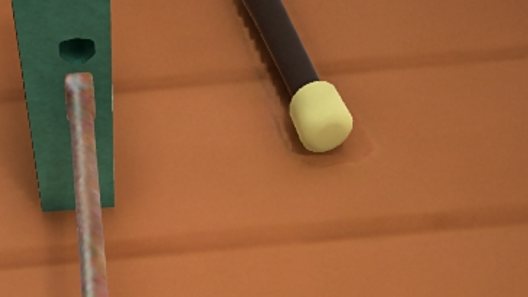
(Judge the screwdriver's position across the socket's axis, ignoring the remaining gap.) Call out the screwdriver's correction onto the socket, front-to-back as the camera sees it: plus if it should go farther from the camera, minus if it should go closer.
+1.8 mm
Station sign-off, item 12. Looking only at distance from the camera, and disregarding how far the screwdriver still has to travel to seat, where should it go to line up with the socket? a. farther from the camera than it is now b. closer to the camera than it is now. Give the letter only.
a
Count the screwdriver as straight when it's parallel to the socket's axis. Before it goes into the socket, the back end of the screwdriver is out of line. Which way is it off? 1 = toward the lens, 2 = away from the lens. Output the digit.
2
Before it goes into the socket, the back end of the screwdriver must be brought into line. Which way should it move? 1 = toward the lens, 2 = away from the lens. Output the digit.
1
